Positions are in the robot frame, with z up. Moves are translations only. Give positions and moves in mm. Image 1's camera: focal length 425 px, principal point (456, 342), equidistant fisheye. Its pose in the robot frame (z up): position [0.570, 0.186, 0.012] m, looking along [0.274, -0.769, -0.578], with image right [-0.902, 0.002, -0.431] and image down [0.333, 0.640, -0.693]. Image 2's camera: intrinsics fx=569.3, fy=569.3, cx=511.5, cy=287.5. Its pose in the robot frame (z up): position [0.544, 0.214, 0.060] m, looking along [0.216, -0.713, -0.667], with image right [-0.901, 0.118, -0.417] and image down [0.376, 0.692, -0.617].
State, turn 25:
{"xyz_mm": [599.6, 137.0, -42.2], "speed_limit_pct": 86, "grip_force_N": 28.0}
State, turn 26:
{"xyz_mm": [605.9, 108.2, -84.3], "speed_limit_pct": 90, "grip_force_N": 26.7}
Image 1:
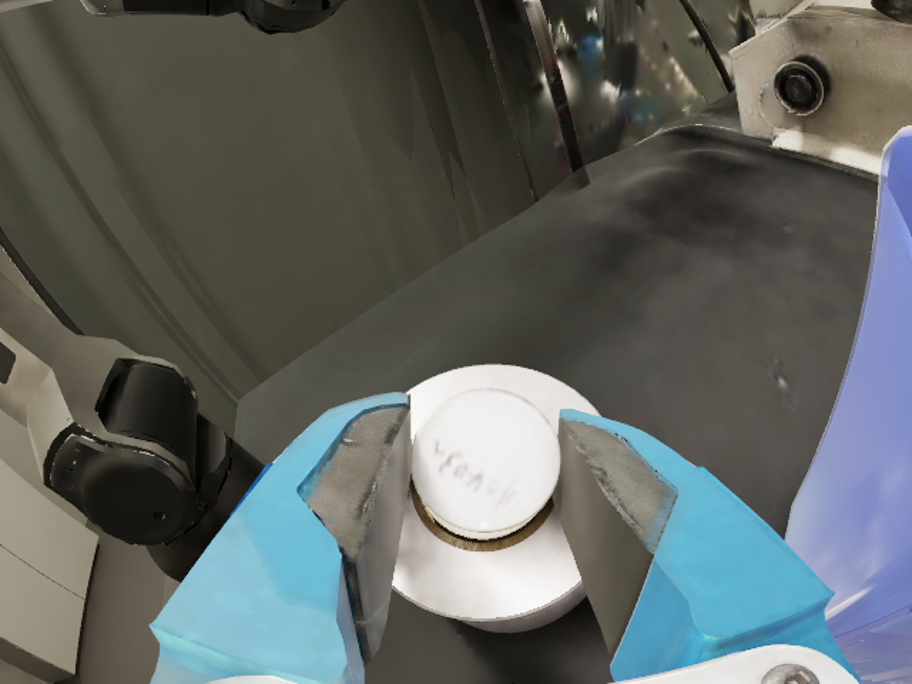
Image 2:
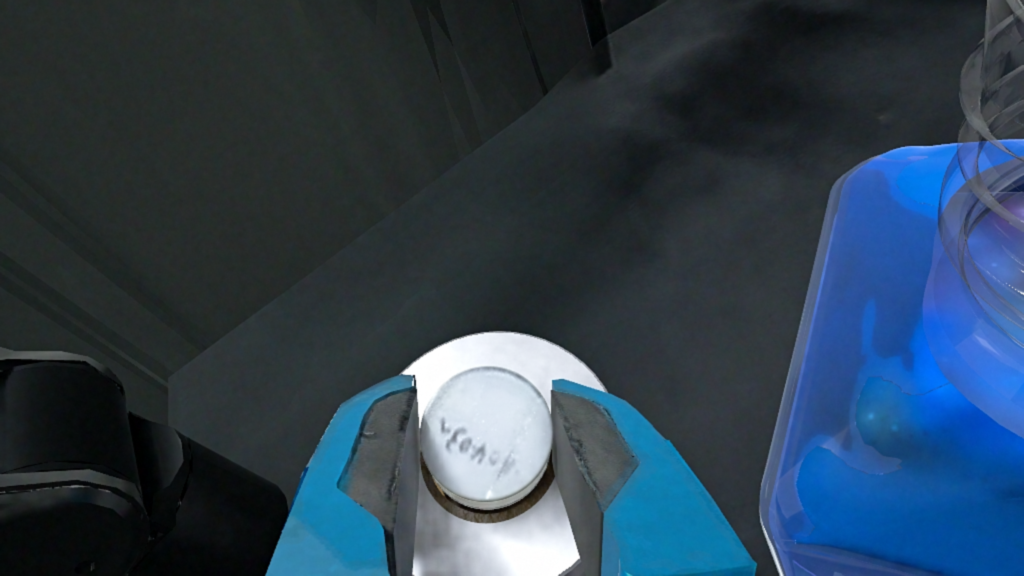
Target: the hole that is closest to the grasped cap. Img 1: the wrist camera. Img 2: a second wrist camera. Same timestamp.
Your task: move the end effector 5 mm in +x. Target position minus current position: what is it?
[5.0, 0.0, 0.0]

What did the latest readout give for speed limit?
90%

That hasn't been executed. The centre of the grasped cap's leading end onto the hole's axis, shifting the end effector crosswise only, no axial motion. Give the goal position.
[606.2, 108.4, -84.3]
